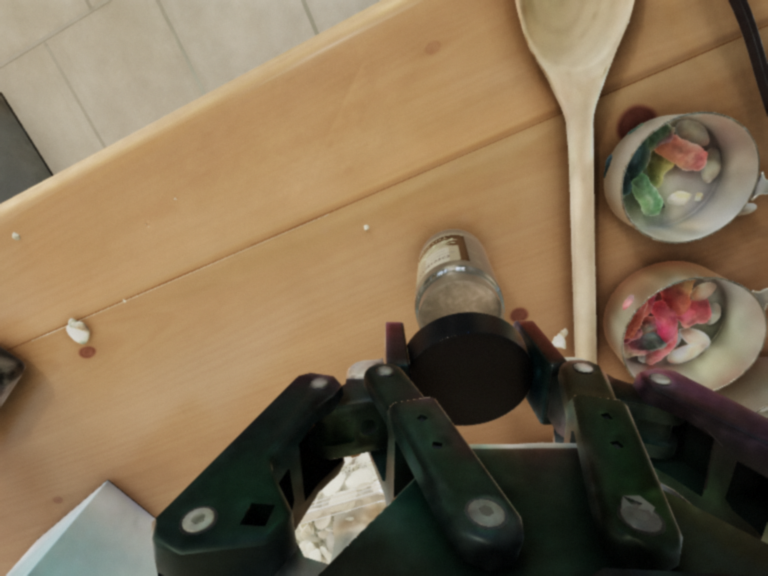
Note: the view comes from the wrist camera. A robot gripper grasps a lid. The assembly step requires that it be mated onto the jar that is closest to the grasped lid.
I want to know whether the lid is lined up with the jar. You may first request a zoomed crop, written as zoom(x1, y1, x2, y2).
zoom(350, 210, 600, 460)
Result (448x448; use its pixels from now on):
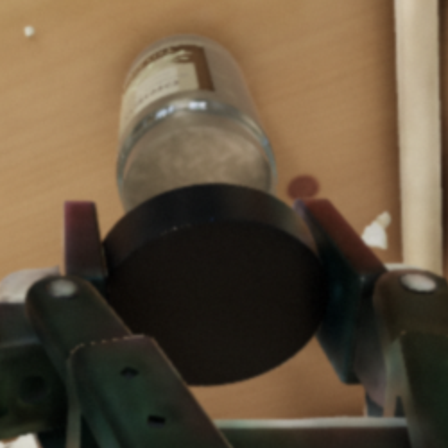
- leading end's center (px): [203, 271]
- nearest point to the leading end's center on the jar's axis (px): [208, 265]
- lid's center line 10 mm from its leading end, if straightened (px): [207, 298]

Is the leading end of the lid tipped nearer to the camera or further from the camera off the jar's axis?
nearer

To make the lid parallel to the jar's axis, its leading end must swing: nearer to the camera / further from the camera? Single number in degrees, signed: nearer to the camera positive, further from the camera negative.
-13.7
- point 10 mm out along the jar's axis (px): [201, 217]
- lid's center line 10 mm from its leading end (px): [211, 307]
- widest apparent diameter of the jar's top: 156 px
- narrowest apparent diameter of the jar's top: 139 px
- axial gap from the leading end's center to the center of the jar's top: 31.5 mm
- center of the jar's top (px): [198, 198]

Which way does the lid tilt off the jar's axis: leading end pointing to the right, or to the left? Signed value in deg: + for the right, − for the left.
-3.5
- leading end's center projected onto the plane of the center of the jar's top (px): [194, 203]
